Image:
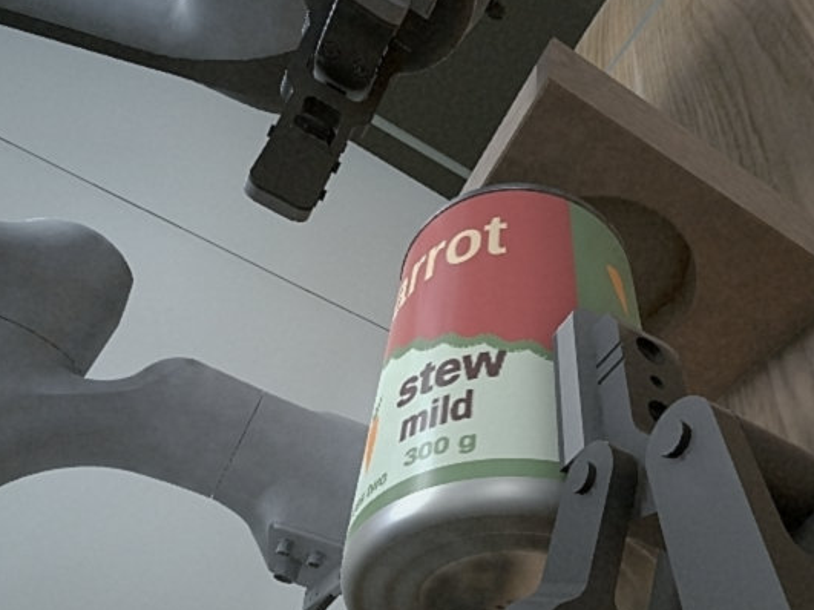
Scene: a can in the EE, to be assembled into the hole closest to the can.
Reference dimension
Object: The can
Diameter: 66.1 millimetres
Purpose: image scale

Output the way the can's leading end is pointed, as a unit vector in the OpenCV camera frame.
[0.00, -0.71, 0.70]
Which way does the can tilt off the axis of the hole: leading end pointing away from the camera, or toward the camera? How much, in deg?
0°
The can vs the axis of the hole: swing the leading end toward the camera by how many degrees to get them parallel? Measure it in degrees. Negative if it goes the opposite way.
0
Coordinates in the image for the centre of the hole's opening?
(594, 288)
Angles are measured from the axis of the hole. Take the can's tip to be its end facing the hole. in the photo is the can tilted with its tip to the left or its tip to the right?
left
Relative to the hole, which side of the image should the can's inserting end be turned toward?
Right
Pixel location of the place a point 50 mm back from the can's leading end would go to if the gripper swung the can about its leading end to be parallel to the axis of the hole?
(501, 413)
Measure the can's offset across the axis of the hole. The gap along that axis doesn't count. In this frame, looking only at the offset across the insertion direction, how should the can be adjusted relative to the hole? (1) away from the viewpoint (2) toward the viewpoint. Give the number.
1
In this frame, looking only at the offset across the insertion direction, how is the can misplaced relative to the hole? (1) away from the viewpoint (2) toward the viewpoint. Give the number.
2
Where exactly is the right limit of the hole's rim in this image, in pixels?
(694, 293)
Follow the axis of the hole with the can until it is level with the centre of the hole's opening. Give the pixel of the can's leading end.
(524, 232)
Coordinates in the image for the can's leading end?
(517, 290)
